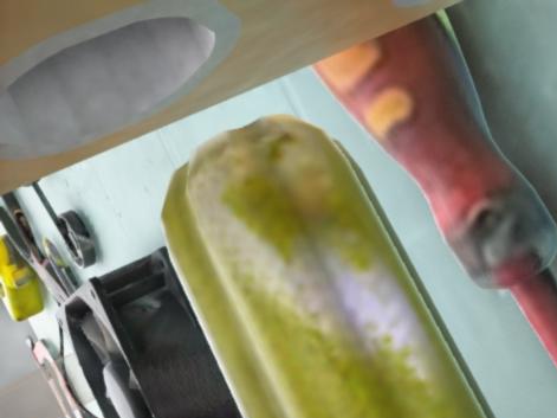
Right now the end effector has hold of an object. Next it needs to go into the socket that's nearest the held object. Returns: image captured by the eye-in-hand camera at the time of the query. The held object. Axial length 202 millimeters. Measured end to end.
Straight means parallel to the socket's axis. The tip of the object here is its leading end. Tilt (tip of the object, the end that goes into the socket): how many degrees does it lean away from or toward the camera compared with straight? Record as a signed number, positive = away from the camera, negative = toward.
8.9°

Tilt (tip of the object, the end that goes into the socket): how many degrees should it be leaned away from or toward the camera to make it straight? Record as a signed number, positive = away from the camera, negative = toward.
-8.9°

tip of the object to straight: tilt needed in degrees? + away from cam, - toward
-8.9°

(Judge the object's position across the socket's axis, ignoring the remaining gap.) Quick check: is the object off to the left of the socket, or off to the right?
It's off to the right.

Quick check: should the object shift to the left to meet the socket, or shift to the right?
It should shift to the left.

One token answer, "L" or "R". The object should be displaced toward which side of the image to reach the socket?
L

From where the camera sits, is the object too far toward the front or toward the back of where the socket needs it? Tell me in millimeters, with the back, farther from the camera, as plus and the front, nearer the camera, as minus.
+2.7 mm
